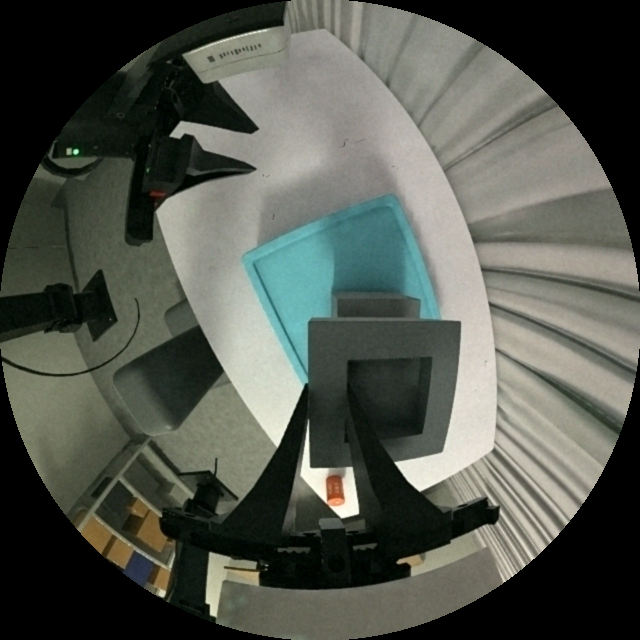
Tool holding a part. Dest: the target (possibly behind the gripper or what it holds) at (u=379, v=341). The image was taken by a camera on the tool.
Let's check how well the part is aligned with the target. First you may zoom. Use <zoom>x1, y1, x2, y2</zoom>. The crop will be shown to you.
<zoom>180, 190, 450, 460</zoom>
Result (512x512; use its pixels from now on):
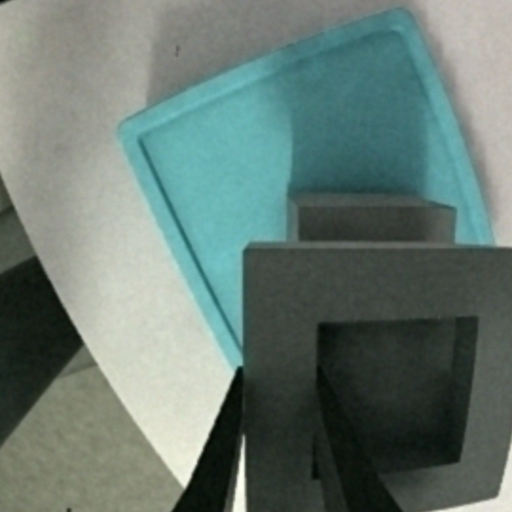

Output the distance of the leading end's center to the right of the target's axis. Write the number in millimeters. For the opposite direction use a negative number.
-26.2

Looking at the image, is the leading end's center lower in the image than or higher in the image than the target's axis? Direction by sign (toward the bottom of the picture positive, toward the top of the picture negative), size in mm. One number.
12.8

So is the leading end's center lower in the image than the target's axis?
yes

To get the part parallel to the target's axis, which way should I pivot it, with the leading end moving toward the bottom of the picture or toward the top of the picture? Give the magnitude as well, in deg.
up, 10°

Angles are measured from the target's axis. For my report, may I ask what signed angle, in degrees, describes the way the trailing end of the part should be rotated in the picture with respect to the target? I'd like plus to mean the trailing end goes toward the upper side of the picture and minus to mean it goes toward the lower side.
-10°

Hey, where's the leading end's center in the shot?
[343, 336]

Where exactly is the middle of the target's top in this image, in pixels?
[378, 287]

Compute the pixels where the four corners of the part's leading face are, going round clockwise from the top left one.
[247, 241], [434, 241], [423, 415], [249, 425]

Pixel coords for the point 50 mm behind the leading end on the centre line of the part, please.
[371, 370]

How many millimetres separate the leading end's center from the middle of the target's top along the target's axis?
Hard to tell from this far: probably 21 to 46 mm. A closer look would help.

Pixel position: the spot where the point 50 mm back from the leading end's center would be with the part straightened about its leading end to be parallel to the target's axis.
[370, 392]

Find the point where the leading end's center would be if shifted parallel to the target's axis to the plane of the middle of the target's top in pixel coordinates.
[331, 311]
